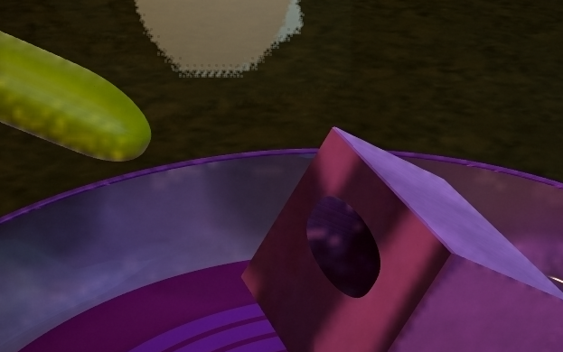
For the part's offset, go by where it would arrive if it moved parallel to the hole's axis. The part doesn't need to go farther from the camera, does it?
No, it doesn't.
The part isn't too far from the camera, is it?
Yes, it is.
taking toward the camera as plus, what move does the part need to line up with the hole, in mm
+6 mm
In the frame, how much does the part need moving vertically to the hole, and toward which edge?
4 mm, toward the bottom edge
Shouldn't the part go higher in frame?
No
